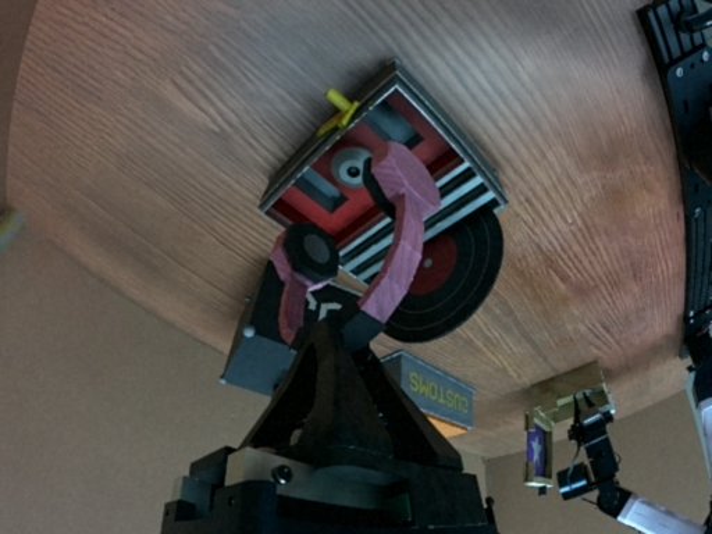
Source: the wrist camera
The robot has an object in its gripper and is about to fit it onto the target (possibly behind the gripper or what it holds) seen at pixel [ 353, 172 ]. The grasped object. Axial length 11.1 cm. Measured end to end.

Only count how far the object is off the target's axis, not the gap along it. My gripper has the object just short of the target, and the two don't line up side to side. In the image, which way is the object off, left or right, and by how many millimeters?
Right, 2.1 mm
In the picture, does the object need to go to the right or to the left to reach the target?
It needs to go to the left.
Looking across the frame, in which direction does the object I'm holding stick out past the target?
To the right.
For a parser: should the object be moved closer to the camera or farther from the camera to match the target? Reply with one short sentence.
It should be moved farther from the camera.
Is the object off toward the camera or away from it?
toward
